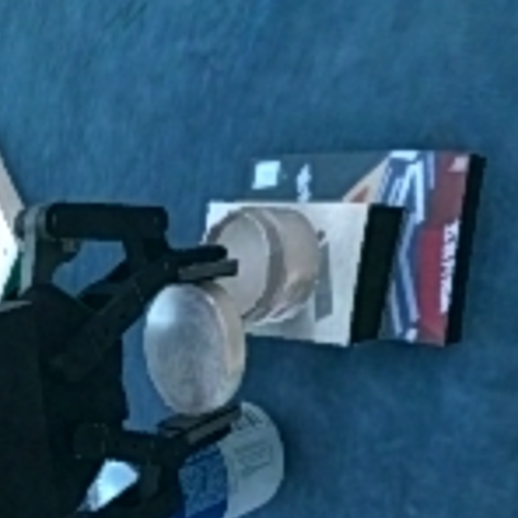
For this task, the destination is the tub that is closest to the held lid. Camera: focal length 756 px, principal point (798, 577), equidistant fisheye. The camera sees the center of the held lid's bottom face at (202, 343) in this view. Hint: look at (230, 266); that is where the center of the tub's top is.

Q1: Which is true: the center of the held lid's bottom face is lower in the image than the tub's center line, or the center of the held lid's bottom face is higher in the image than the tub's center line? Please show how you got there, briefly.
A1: Leading end at (202, 343), tub at (230, 266)
Gap along the axis ≈ 22.8 mm
Pushed straight on, it lands at (236, 336)
Its miss has a component of 70.6 px down in the image
Scale that way ≈ 2.19 px/mm
Offset = 70.6 / 2.19 = 32.2 mm
So: Lower

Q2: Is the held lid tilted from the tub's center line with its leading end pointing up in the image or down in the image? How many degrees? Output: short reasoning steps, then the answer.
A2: Leading end at (202, 343)
10 mm back along its center line: (186, 348)
If it were straight, that would be at (186, 346)
The difference has a component of 1.9 px down in the image
At about 2.36 px/mm, that's 1.9 / 2.36 = 0.8 mm
Its rear end leans asin(0.8 / 10) = 5° that way, so its leading end points up in the image
So: 5° up
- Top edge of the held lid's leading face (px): (196, 276)
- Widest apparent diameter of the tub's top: 114 px
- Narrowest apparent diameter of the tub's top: 74 px
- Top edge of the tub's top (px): (231, 209)
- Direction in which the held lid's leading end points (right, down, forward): [0.08, -0.44, 0.89]
